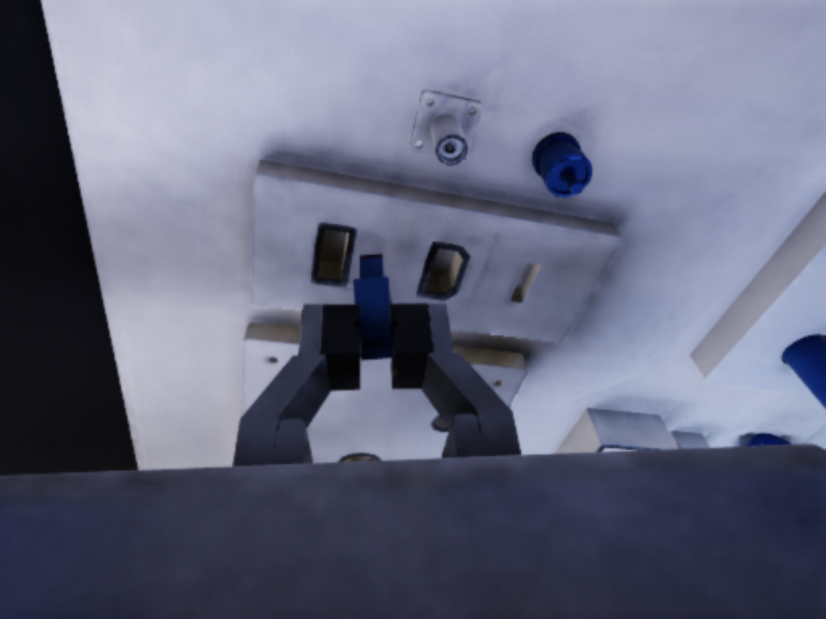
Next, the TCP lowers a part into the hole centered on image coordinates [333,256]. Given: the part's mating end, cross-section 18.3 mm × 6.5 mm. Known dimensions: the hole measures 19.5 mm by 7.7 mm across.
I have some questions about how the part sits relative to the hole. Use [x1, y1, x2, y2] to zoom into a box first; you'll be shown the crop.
[280, 170, 520, 410]
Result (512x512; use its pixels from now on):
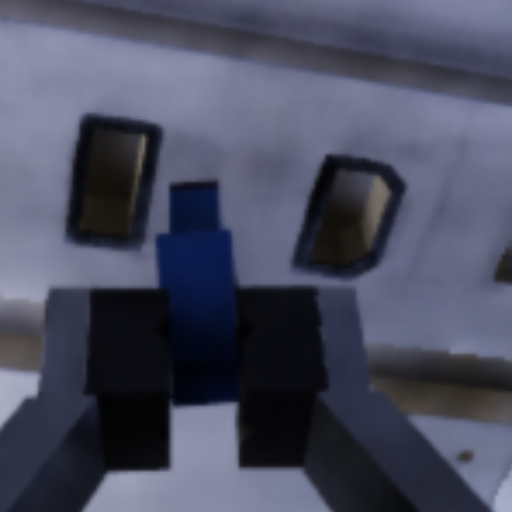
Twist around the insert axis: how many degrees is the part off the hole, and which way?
16°, counterclockwise
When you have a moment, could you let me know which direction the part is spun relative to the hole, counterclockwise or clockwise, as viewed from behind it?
Counterclockwise
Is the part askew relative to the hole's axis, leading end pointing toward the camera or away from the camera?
toward
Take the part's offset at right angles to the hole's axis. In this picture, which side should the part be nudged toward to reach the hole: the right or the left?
It should be nudged toward the left.
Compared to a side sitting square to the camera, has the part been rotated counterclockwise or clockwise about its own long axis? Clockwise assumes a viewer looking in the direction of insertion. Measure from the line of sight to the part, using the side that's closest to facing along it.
counterclockwise
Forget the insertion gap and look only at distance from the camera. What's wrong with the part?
Too close to the camera.
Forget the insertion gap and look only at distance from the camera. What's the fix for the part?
Move it away from the camera.
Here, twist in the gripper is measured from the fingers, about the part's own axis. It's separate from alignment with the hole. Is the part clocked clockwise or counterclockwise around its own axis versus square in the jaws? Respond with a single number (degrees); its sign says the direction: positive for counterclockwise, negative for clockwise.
+7
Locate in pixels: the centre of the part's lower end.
(201, 228)
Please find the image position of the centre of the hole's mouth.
(112, 186)
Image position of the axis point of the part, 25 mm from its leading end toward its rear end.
(203, 374)
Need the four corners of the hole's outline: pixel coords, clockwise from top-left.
(93, 127), (147, 135), (129, 240), (78, 233)
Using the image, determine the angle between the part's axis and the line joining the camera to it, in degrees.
47°
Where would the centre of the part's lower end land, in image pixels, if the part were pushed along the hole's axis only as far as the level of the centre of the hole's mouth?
(199, 173)
